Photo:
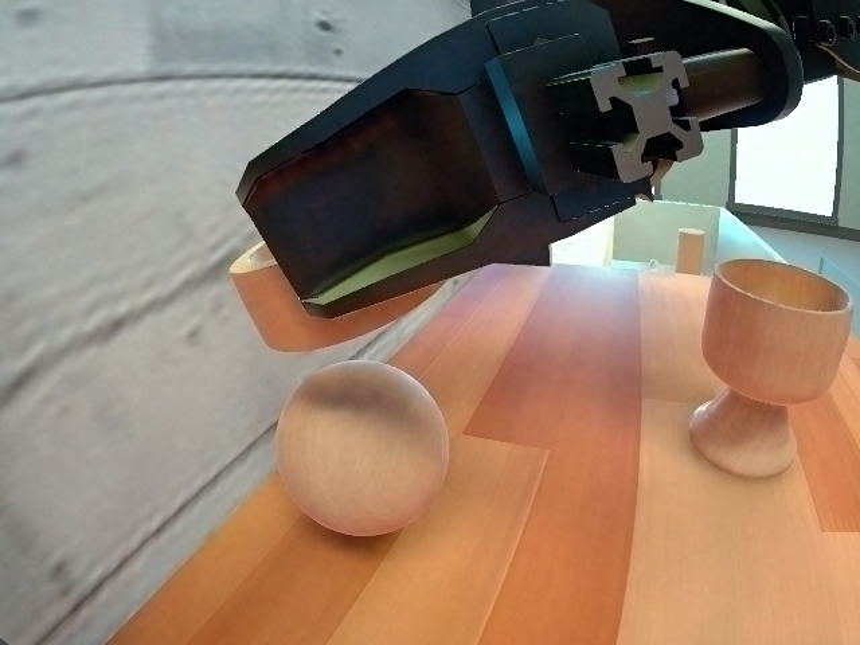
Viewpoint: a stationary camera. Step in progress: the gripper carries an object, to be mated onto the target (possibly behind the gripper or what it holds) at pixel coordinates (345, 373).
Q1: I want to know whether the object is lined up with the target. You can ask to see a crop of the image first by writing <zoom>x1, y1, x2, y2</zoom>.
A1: <zoom>210, 190, 510, 490</zoom>
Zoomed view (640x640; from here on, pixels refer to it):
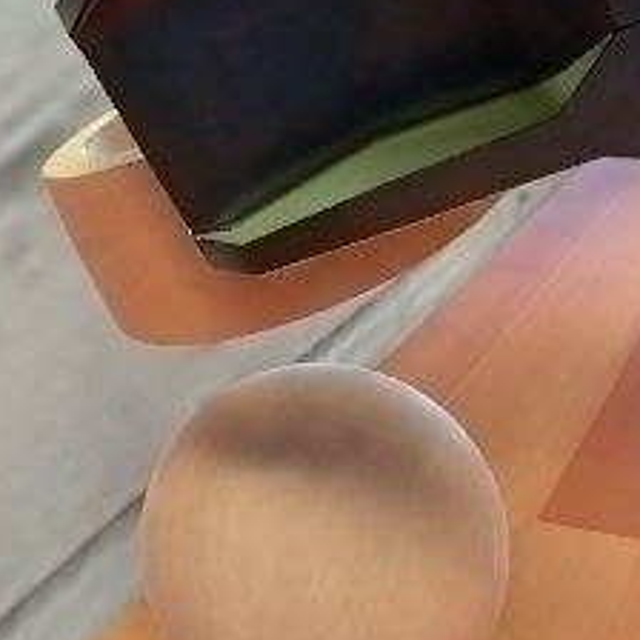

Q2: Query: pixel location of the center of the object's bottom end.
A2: x=309, y=222

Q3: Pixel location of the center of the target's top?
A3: x=287, y=392

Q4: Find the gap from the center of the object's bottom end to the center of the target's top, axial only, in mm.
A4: 16.1 mm

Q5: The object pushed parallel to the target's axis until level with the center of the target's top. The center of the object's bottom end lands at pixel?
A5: x=334, y=371

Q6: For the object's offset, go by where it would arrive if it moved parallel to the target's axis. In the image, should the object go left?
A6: Yes

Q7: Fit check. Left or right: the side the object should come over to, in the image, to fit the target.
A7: Left

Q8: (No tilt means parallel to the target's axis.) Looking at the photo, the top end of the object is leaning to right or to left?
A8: left

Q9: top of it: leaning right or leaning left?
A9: left

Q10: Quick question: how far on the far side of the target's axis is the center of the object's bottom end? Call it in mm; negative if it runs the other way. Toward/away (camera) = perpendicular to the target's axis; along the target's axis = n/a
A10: 2.5
